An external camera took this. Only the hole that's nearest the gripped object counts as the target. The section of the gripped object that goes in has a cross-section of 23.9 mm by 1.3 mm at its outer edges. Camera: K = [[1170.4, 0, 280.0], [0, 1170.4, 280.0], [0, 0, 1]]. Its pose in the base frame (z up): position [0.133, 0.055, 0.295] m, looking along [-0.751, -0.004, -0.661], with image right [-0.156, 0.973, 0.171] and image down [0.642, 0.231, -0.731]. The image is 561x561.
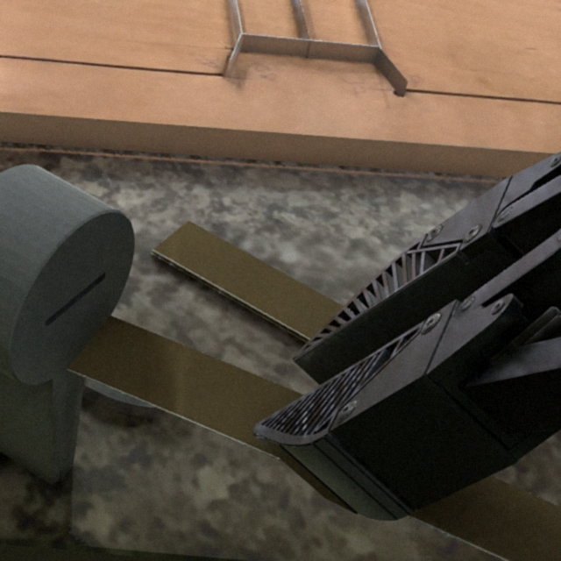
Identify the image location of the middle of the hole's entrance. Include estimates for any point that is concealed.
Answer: (76, 299)

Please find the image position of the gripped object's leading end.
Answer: (89, 342)

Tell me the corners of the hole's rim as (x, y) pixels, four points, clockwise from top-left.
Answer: (45, 320), (105, 271), (105, 278), (45, 328)

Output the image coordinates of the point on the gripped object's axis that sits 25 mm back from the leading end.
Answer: (172, 378)

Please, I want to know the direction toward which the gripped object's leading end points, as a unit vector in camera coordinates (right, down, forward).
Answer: [-0.91, -0.37, 0.18]

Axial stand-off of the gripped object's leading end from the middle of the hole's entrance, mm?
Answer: 5.5 mm

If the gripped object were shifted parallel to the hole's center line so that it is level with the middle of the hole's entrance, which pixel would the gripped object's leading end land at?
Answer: (73, 332)

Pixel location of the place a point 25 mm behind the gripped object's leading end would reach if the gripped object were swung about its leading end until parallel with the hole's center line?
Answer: (164, 387)

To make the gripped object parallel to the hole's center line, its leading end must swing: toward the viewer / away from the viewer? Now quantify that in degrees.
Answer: 6° away

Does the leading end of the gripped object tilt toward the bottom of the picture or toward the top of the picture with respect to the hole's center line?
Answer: Down

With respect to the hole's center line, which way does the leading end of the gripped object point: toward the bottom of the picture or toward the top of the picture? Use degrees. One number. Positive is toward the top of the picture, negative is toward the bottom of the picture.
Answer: -7

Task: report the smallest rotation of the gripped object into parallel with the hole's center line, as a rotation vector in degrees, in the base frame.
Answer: [0, 0, -9]

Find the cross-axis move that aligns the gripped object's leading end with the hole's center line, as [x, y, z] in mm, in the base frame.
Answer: [0.0, 0.0, 12.7]

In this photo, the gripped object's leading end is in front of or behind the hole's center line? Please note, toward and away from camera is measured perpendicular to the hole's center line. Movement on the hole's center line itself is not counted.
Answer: Behind

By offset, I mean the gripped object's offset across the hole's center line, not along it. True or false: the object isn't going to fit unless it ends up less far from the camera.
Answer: True

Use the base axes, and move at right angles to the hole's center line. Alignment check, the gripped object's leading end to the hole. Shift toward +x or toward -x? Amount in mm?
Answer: 0.0 mm

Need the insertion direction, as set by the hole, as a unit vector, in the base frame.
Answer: [-0.38, -0.93, 0.00]

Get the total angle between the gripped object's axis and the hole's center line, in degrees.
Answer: 9
